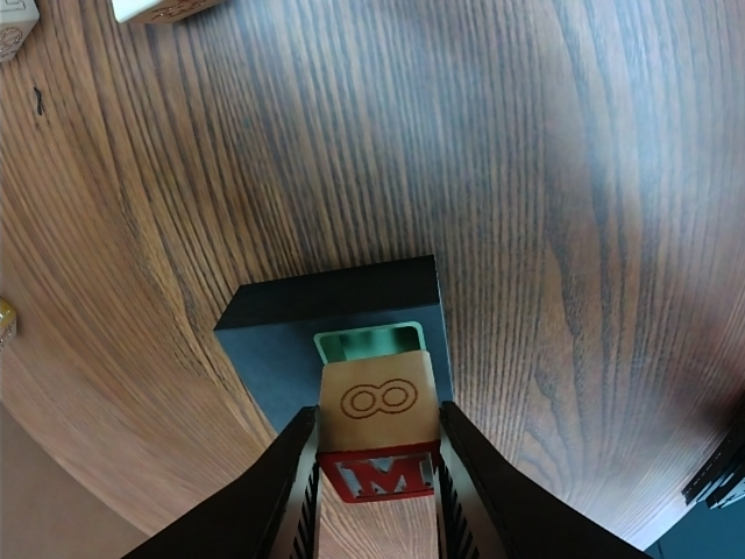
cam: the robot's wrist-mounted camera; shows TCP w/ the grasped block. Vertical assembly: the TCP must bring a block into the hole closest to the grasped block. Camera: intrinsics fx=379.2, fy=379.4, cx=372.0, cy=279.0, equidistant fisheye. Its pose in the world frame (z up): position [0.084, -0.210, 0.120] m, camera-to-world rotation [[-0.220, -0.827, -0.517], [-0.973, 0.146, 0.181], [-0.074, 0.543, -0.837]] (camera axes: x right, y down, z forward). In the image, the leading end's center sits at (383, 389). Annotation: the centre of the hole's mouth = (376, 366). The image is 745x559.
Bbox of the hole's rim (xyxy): [317, 324, 429, 399]
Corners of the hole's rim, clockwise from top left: (317, 337), (416, 324), (429, 391), (343, 399)
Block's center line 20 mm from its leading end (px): (386, 445)
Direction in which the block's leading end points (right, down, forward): [-0.02, -0.55, 0.84]
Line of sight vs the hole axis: 46°
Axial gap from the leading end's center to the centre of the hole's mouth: 15.1 mm
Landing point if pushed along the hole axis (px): (385, 355)
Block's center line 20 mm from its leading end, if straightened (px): (379, 445)
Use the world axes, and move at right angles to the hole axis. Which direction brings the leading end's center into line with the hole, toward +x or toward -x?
-x
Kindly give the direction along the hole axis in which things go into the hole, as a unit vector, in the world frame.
[0.00, 0.00, -1.00]
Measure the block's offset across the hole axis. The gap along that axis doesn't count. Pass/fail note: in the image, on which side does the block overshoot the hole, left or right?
Right
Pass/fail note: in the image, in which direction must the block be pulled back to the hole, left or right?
Left
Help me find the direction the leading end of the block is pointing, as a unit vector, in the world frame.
[0.03, 0.09, -1.00]
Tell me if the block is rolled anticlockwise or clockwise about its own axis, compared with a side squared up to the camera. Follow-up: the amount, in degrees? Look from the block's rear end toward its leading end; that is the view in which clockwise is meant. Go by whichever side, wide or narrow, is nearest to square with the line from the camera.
8° anticlockwise
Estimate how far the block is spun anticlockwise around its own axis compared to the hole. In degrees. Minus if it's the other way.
-2
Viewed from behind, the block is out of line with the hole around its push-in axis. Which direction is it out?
Clockwise
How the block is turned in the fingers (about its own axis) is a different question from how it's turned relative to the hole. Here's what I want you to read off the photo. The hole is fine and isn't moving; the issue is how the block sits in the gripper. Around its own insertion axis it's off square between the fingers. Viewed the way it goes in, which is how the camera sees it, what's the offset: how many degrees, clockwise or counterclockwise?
11 degrees counterclockwise
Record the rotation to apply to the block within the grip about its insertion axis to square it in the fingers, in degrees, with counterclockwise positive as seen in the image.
-11°
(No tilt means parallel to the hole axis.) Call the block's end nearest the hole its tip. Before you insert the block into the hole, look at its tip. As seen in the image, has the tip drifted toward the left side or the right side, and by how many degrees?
The left side, 5 degrees
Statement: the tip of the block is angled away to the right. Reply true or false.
false
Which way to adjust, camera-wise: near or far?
Far.
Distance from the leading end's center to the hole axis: 6.5 mm
